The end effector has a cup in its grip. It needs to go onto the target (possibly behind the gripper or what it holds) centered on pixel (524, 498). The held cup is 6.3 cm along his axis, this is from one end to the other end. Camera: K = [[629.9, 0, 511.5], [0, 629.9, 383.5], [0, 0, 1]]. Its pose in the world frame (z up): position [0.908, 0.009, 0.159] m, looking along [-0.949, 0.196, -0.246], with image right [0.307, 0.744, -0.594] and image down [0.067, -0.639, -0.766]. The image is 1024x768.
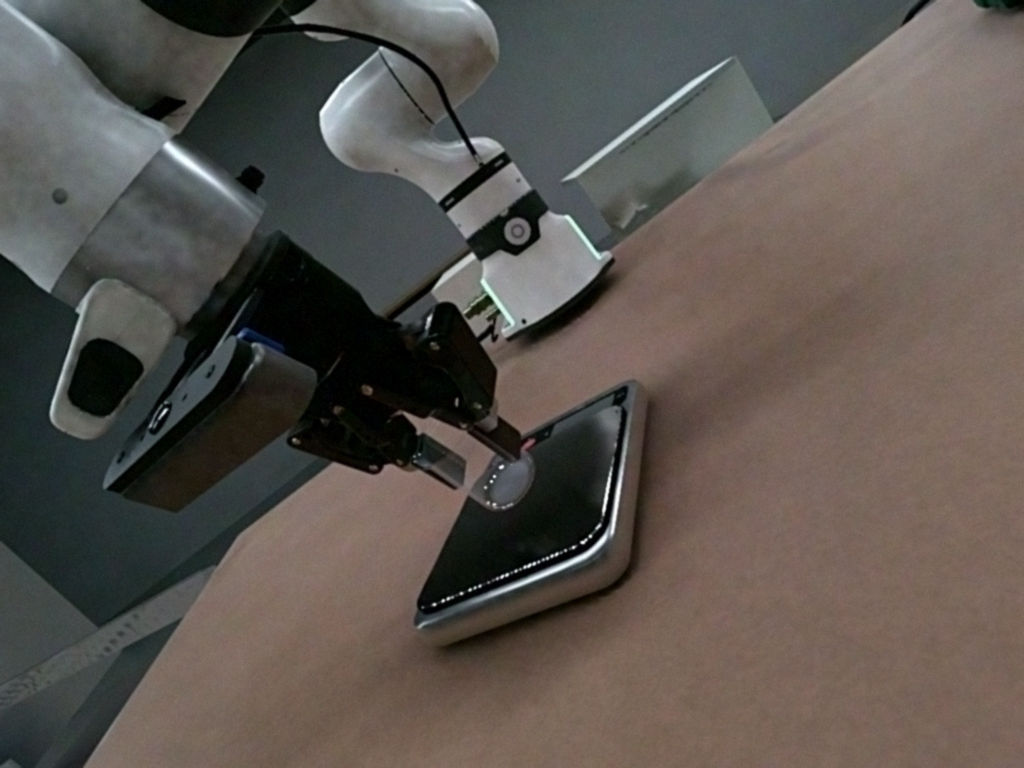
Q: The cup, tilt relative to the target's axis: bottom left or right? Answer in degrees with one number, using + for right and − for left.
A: +11
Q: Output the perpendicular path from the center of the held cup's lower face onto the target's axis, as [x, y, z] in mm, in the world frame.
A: [1.0, 0.4, 0.0]
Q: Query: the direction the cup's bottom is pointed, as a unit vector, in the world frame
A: [-0.23, 0.22, -0.95]
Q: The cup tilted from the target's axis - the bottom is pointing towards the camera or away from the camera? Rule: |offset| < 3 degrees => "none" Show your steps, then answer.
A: If it were straight, the cup would be seen about 69° from end-on
It's seen about 55° from end-on
Its top leans 69 - 55 = 14° towards the camera, so its bottom points away from the camera
So: Away
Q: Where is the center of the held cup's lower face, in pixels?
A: (511, 482)
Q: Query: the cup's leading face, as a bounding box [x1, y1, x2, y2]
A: [487, 455, 535, 511]
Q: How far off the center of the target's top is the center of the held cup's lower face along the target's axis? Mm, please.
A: 14.0 mm
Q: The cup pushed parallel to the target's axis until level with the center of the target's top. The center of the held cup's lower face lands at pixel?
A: (524, 498)
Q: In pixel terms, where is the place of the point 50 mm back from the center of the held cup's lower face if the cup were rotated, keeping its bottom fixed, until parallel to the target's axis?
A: (463, 424)
